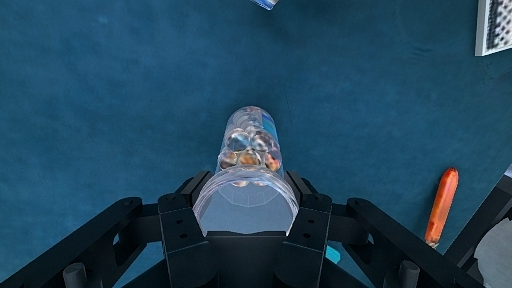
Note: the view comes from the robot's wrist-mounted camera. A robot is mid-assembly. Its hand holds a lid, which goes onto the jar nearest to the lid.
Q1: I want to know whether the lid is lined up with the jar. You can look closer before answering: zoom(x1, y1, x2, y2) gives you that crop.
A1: zoom(160, 88, 360, 288)
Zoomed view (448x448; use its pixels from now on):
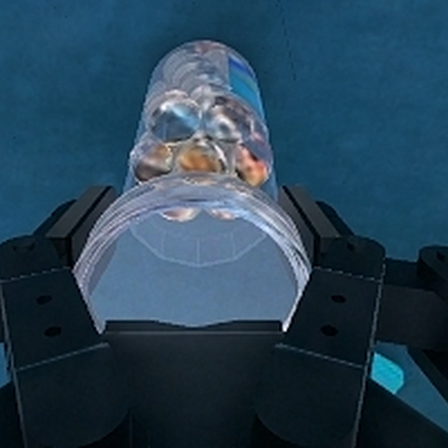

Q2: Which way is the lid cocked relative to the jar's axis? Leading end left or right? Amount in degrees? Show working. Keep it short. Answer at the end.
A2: Leading end at (195, 276)
10 mm back along its center line: (195, 299)
If it were straight, that would be at (195, 305)
The difference has a component of 0.2 px right
At about 4.41 px/mm, that's 0.2 / 4.41 = 0.0 mm
Its back end leans asin(0.0 / 10) = 0° that way
=> 0°

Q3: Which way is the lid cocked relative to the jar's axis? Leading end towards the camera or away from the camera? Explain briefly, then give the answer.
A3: If it were straight, the lid would be seen about 39° from end-on
It's seen about 30° from end-on
Its back end leans 39 - 30 = 9° towards the camera, so its leading end points away from the camera
=> away

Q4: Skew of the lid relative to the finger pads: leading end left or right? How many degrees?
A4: left, 1°

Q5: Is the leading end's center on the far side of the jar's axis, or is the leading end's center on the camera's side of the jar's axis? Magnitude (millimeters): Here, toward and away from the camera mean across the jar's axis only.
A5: far side, 0.7 mm

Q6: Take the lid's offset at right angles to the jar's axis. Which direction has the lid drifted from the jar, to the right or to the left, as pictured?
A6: It has drifted to the left.

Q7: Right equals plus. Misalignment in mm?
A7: -2.1 mm

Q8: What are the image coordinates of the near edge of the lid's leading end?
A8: (192, 170)

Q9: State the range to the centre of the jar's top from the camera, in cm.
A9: 15.7 cm

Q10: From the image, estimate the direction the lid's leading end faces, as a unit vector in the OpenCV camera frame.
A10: [-0.05, -0.23, 0.97]

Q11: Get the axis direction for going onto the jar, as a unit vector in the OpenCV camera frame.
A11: [-0.04, -0.37, 0.93]

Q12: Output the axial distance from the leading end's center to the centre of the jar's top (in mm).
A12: 34.2 mm

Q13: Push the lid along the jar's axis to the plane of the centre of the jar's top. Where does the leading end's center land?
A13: (194, 204)

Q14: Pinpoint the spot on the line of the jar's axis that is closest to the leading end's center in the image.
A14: (203, 274)

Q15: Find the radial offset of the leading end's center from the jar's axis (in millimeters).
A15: 2.2 mm
